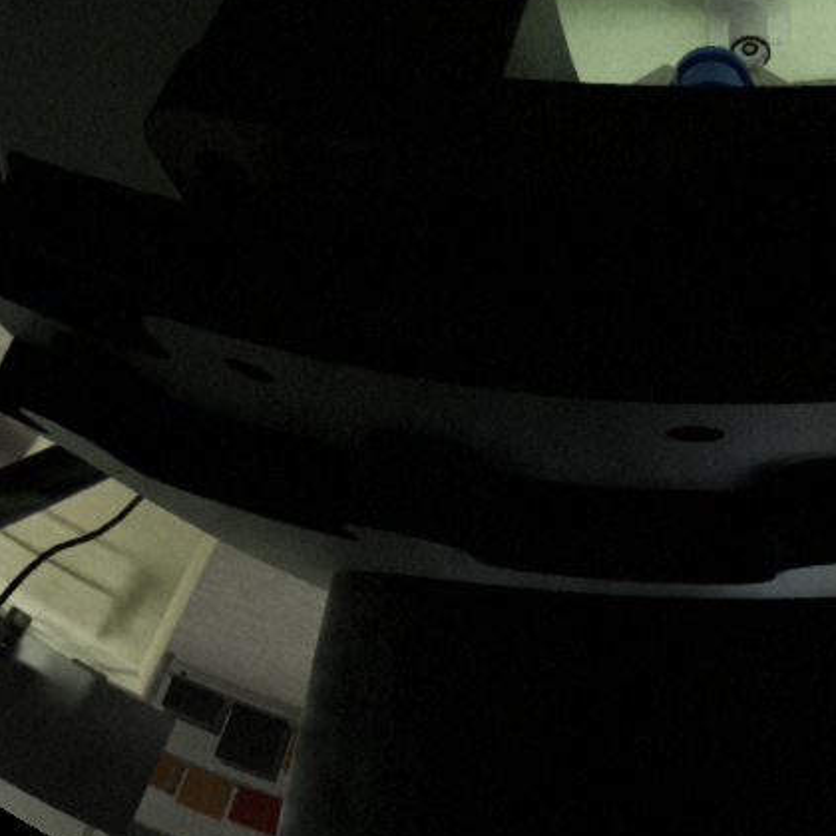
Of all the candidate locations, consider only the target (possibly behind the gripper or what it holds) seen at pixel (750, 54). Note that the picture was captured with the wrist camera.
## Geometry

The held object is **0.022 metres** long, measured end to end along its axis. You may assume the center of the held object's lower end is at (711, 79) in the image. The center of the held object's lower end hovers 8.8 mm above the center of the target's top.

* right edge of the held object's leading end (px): (750, 78)
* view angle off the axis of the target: 32°
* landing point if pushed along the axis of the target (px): (711, 55)

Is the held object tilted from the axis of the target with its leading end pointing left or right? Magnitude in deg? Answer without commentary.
0°

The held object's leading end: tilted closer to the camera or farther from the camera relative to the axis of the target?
farther

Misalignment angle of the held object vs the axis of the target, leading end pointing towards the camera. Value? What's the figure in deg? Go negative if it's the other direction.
-8

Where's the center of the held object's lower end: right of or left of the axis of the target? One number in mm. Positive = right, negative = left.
-7.7

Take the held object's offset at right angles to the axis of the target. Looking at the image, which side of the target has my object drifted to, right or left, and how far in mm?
Left, 7.7 mm
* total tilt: 8°
